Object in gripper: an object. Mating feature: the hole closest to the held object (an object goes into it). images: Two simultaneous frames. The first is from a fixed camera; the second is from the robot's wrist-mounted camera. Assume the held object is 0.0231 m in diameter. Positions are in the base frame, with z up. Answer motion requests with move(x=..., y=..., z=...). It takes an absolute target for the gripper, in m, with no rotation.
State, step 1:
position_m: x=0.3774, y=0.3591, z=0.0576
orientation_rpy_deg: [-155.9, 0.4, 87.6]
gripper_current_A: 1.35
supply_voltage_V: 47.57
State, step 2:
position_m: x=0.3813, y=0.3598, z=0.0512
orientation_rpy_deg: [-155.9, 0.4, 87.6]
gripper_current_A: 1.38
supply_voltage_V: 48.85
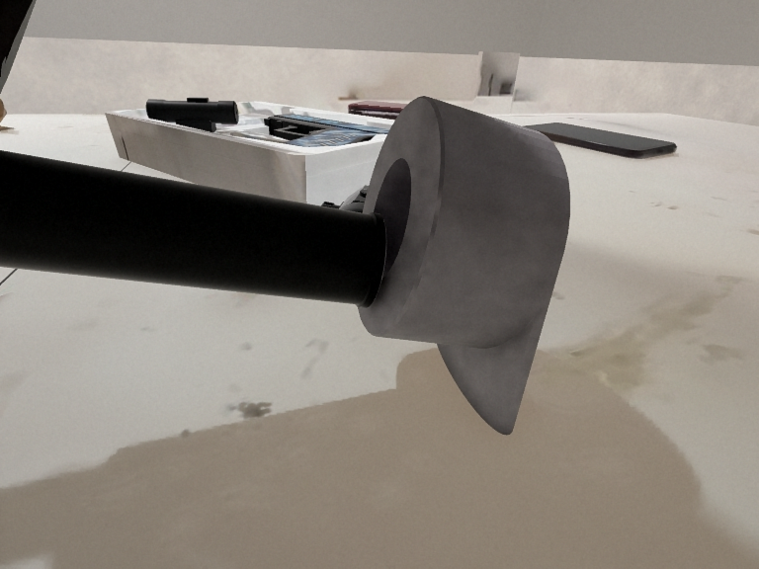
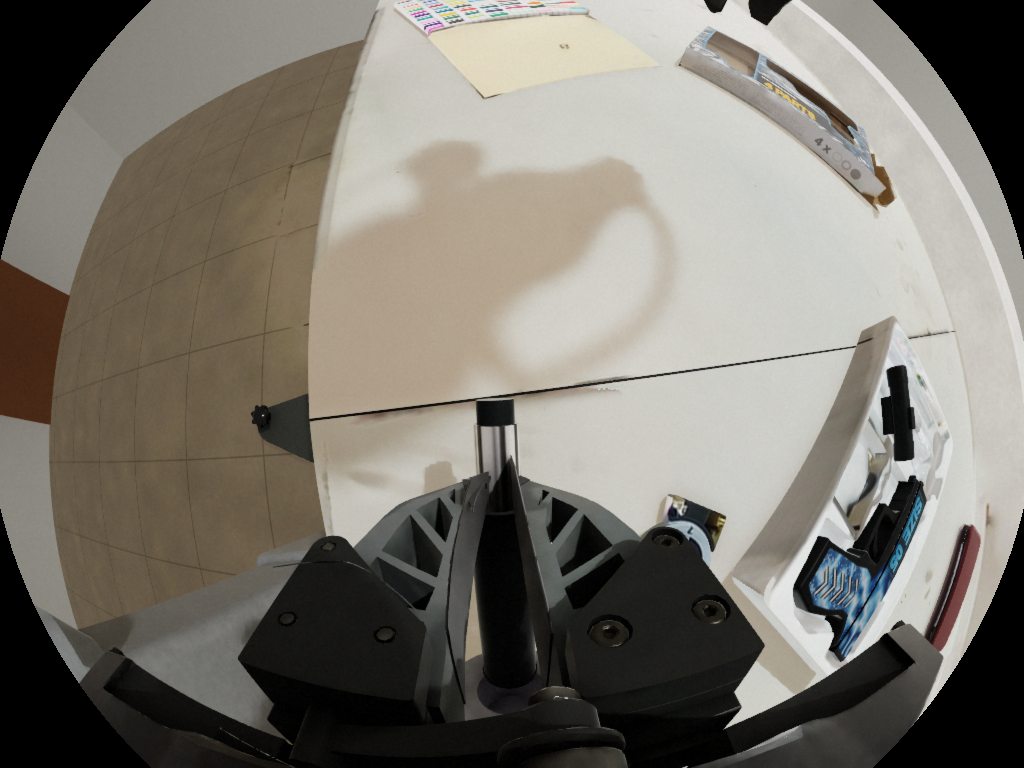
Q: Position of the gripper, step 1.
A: x=0.3774, y=0.3591, z=0.0576
